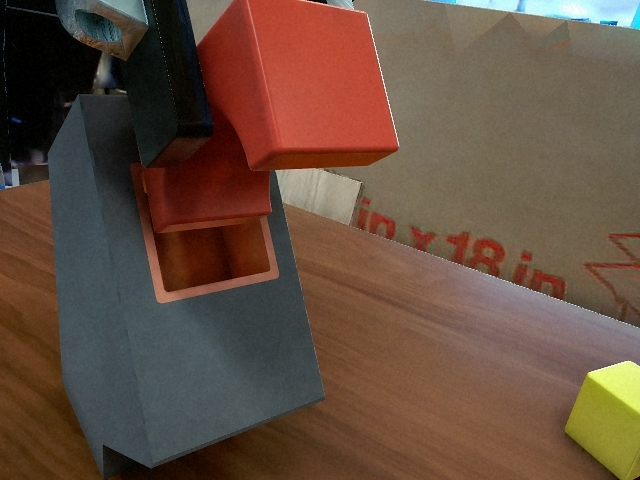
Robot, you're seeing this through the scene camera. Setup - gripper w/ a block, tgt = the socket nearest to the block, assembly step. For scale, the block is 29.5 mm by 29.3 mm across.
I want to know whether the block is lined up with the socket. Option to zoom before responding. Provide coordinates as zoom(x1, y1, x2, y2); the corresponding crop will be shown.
zoom(0, 20, 330, 350)
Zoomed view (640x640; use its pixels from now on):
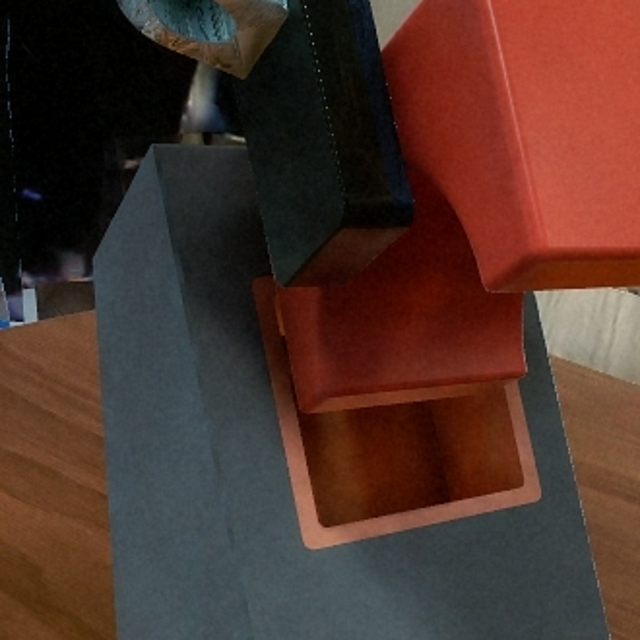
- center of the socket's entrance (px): (406, 395)
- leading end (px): (381, 301)
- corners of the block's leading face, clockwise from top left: (256, 198), (453, 202), (493, 394), (297, 416)
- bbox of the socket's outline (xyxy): [272, 280, 526, 529]
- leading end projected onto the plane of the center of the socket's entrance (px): (377, 304)
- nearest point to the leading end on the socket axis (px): (410, 393)

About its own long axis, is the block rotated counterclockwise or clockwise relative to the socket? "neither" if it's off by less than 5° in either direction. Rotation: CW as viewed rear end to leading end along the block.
neither

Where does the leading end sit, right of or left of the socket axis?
left

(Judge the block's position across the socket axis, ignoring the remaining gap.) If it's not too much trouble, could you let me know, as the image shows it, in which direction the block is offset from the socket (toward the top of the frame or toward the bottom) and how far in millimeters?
Toward the top of the frame, 12.4 mm

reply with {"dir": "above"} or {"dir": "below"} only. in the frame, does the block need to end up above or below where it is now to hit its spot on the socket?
{"dir": "below"}

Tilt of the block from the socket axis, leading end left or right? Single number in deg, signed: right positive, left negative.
-1

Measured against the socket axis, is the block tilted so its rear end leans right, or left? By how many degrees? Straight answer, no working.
1° right

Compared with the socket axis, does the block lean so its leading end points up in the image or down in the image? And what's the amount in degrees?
2° down

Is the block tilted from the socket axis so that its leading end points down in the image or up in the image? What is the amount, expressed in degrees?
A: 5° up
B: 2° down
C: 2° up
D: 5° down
B

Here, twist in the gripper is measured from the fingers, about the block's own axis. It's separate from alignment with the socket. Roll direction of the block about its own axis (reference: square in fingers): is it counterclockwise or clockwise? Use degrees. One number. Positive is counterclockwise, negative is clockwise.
-1
